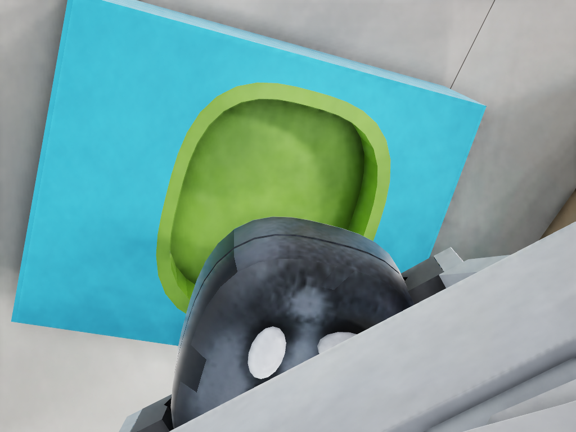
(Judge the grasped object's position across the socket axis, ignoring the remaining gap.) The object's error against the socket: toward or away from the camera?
Away

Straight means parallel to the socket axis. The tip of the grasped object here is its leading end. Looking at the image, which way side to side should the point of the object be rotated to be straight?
Left

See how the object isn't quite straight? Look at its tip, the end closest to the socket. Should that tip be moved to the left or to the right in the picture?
Left

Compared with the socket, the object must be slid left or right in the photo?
Right

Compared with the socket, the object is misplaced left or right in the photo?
Left
